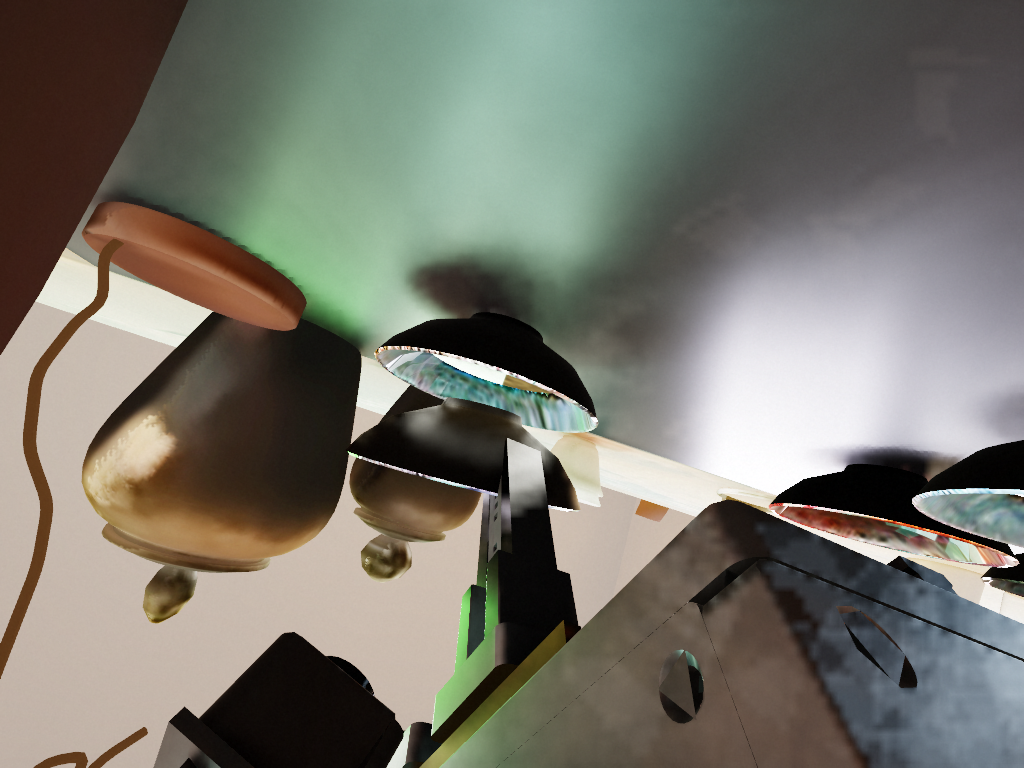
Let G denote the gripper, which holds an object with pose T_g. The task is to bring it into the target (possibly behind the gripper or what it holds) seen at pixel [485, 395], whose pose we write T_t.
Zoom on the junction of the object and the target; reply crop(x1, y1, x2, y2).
crop(310, 150, 740, 580)
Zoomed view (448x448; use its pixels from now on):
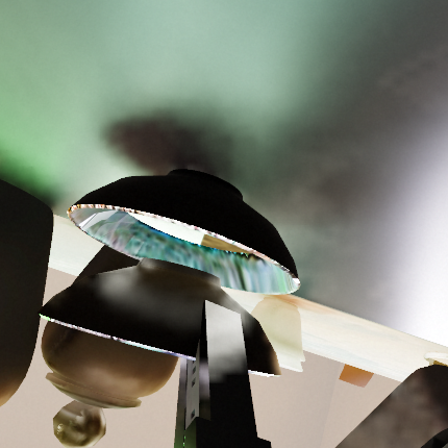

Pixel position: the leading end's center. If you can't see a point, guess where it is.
(180, 269)

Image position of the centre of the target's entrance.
(182, 255)

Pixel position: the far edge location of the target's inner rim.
(177, 272)

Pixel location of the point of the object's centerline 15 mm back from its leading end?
(169, 310)

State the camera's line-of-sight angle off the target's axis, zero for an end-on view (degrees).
79°

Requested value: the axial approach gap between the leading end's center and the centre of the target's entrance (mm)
5 mm

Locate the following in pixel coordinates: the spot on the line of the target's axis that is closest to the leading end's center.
(178, 268)

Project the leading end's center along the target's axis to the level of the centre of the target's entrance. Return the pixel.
(185, 256)

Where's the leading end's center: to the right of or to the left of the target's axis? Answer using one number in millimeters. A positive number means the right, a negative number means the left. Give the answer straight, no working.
1

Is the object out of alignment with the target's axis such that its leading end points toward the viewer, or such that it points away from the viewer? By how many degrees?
toward, 3°

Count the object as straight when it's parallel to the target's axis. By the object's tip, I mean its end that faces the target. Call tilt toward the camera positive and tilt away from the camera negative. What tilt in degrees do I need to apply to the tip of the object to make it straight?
-3°

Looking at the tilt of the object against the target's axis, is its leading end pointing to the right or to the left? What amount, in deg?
left, 3°

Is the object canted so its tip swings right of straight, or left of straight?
Left
